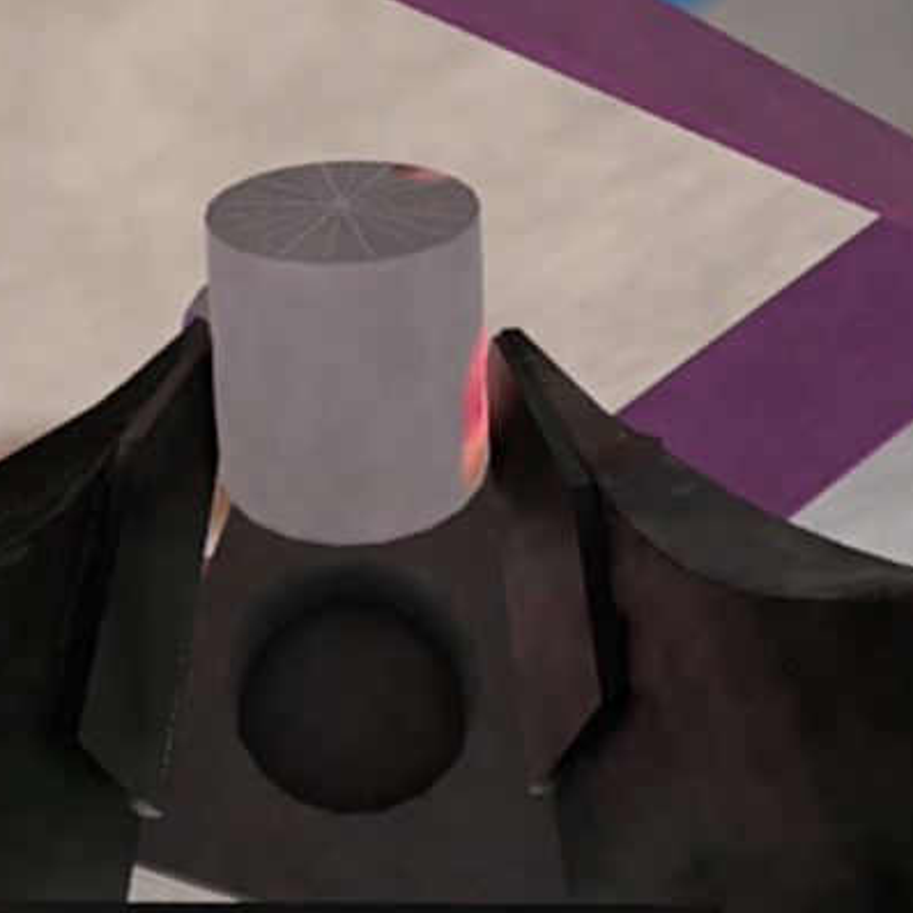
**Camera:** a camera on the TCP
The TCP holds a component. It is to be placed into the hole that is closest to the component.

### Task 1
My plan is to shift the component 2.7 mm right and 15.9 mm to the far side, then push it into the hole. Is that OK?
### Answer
Not yet. That move goes the wrong way. Swing the component's back end 5° right and 23° to the near side, pivoting on its leading end. Move the component 2.7 mm right and 15.9 mm to the near side. Then slide it straight in.
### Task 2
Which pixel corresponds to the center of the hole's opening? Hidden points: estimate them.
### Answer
(355, 669)
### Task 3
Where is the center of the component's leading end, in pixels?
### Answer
(354, 452)
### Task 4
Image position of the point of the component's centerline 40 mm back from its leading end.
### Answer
(343, 228)
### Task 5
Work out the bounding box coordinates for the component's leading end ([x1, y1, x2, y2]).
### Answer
[219, 381, 487, 544]
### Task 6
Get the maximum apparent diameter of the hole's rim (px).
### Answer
267 px
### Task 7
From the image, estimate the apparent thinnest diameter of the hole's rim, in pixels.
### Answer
254 px
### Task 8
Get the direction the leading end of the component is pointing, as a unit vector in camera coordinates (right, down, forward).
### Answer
[0.03, 0.91, 0.41]
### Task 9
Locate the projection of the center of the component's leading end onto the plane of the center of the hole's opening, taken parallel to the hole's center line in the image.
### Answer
(346, 589)
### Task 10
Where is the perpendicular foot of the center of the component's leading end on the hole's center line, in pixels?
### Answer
(365, 544)
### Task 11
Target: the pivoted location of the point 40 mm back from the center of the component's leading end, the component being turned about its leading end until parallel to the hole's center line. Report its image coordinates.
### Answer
(362, 295)
